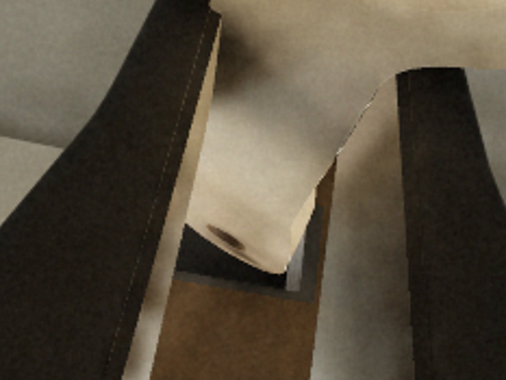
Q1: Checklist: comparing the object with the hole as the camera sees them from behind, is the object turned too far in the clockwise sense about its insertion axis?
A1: Yes
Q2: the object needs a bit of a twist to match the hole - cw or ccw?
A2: ccw
